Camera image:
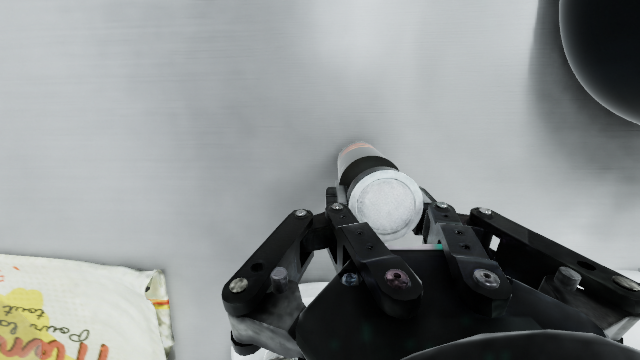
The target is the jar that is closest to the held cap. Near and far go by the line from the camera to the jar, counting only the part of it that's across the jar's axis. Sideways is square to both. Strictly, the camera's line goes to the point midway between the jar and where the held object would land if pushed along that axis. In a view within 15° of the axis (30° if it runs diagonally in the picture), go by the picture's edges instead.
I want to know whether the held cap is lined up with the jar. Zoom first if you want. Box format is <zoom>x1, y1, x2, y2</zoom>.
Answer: <zoom>330, 120, 470, 260</zoom>
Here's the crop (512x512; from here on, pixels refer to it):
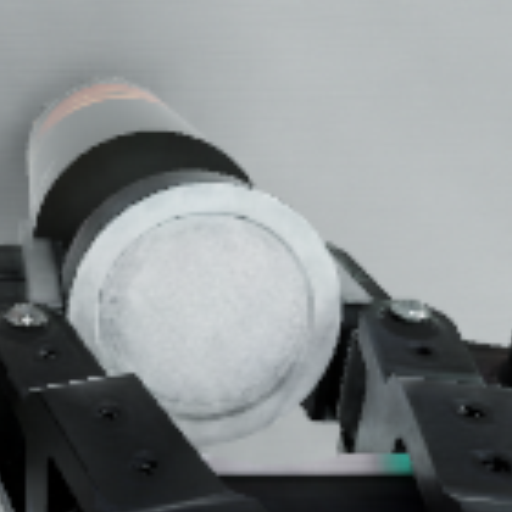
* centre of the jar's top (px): (149, 246)
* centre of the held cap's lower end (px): (183, 294)
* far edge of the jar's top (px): (200, 343)
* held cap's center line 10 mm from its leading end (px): (200, 313)
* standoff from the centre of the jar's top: 11 mm
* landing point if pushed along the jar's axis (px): (172, 272)
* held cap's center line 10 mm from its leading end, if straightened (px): (195, 316)
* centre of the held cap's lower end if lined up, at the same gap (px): (159, 266)

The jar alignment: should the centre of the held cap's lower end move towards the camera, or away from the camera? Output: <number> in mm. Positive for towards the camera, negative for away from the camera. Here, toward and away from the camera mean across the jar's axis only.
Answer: 6

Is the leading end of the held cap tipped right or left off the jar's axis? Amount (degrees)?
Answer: 5° left

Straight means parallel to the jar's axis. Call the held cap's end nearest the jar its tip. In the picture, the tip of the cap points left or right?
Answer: left
